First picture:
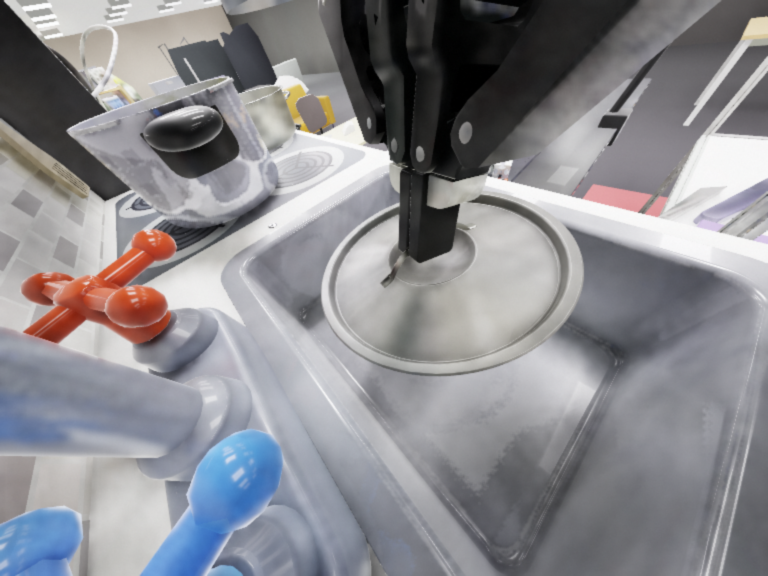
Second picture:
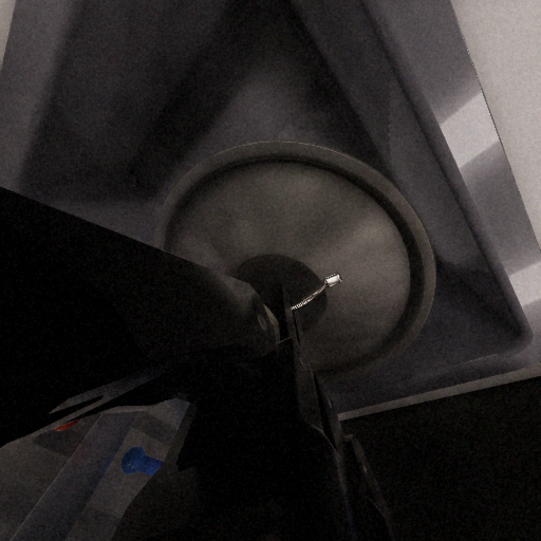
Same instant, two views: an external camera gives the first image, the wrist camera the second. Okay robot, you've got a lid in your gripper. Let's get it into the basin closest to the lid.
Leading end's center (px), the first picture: (432, 265)
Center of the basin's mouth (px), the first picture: (428, 273)
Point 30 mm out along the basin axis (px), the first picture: (426, 230)
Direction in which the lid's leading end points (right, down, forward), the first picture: [0.28, 0.63, 0.73]
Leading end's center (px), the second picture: (279, 286)
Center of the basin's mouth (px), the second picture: (276, 277)
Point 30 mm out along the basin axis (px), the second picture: (268, 320)
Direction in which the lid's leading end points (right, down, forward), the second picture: [0.24, -0.49, 0.84]
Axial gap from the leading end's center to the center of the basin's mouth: 6.8 mm
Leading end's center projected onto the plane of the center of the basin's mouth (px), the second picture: (281, 278)
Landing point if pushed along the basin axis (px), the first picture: (432, 273)

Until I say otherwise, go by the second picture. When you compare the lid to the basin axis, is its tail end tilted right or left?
Left

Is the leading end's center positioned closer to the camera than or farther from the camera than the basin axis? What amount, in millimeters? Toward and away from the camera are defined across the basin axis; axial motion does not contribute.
0.5 mm farther

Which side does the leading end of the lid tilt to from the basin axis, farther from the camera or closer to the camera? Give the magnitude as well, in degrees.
2° farther

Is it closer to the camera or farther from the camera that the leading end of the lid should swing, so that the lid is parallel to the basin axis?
Closer

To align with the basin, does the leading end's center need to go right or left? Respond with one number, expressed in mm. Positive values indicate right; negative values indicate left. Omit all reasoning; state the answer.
-2.3

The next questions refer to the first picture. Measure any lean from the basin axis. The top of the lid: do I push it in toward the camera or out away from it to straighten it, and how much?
In toward the camera, 2 degrees

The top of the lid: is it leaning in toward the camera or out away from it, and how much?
Out away from the camera, 2 degrees

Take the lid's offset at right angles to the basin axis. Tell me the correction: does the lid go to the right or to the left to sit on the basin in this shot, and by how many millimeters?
To the left, 2.3 millimeters

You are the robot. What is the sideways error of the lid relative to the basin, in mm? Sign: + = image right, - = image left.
+2.3 mm
